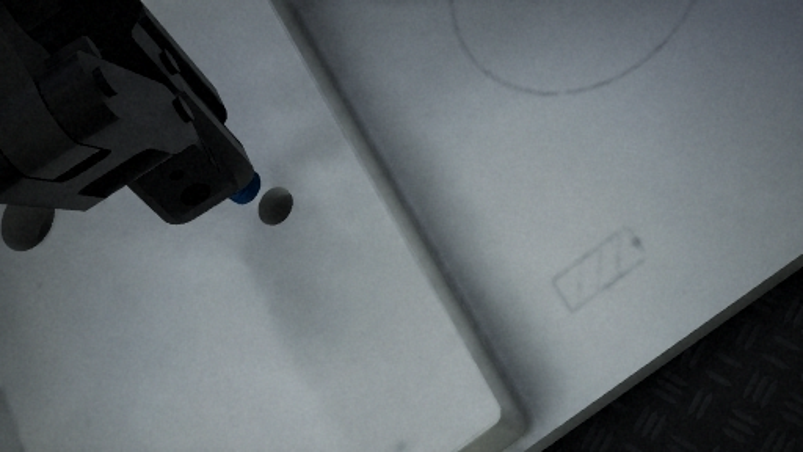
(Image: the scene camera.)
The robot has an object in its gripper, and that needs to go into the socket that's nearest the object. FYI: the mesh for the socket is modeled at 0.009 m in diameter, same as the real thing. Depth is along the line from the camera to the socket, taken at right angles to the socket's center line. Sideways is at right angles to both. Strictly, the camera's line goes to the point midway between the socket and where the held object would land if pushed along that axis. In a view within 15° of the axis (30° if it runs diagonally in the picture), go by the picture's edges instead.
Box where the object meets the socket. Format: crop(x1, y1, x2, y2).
crop(170, 110, 330, 270)
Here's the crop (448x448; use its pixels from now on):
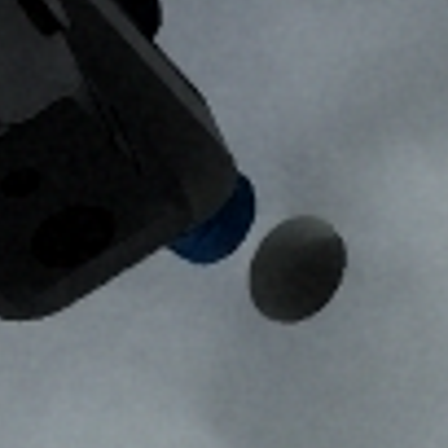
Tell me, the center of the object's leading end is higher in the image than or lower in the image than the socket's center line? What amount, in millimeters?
higher, 0.1 mm
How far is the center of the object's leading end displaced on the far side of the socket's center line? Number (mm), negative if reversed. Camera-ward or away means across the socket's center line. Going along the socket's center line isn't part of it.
4.2
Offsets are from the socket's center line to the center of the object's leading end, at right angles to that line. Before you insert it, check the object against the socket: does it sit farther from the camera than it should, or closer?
Farther
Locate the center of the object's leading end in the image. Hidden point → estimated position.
(215, 218)
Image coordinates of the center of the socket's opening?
(296, 268)
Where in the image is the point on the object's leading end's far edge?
(181, 198)
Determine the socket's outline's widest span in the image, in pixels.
111 px
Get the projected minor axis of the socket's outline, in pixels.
87 px
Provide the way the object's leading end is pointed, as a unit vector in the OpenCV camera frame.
[0.46, 0.38, 0.80]
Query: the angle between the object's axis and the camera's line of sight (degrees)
42 degrees
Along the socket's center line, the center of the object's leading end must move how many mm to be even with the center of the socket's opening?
6.9 mm
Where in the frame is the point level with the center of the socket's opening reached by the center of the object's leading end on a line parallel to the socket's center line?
(262, 246)
